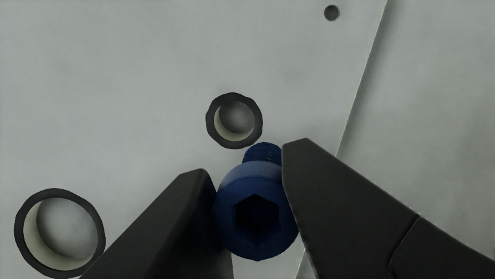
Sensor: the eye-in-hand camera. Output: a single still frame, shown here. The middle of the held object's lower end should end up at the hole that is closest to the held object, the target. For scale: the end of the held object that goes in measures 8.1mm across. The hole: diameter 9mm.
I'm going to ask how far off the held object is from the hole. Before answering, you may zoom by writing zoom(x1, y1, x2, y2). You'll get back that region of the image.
zoom(190, 50, 350, 210)
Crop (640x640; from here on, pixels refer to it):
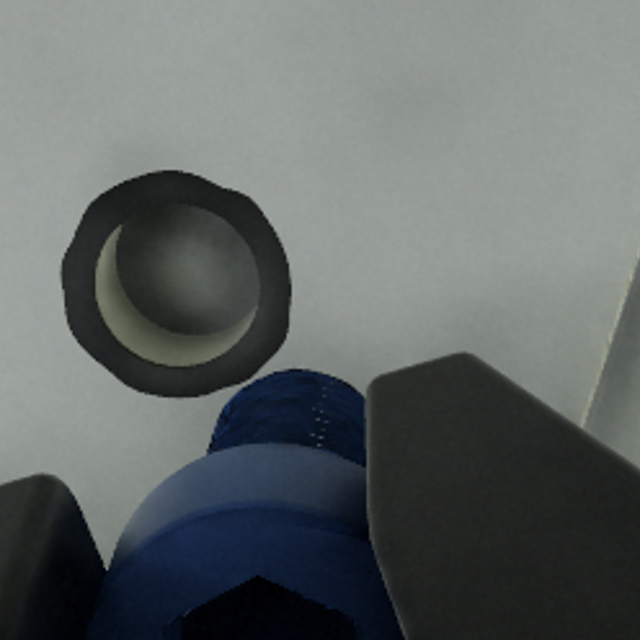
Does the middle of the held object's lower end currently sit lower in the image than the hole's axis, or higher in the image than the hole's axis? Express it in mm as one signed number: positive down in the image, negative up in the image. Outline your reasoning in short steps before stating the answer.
Leading end at (298, 451), hole at (176, 287)
Gap along the axis ≈ 20.9 mm
Pushed straight in, it lands at (319, 359)
Its miss has a component of 70.1 px down in the image
Scale that way ≈ 18.0 px/mm
Offset = 70.1 / 18.0 = 3.9 mm
Final answer: 3.9
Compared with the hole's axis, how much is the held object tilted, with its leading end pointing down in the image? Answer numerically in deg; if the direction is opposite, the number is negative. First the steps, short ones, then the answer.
Leading end at (298, 451)
20 mm back along its center line: (275, 599)
If it were straight, that would be at (270, 578)
The difference has a component of 20.7 px down in the image
At about 25.32 px/mm, that's 20.7 / 25.32 = 0.8 mm
Its back end leans asin(0.8 / 20) = 2° that way, so its leading end points up in the image
Final answer: -2
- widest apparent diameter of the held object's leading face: 178 px
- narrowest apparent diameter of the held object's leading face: 168 px
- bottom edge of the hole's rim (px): (176, 369)
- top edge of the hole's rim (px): (175, 203)
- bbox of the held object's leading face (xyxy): [210, 365, 387, 536]
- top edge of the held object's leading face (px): (299, 365)
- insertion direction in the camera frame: [0.08, -0.20, 0.98]
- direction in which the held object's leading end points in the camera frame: [0.07, -0.24, 0.97]
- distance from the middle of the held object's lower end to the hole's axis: 8.7 mm
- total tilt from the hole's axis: 2°
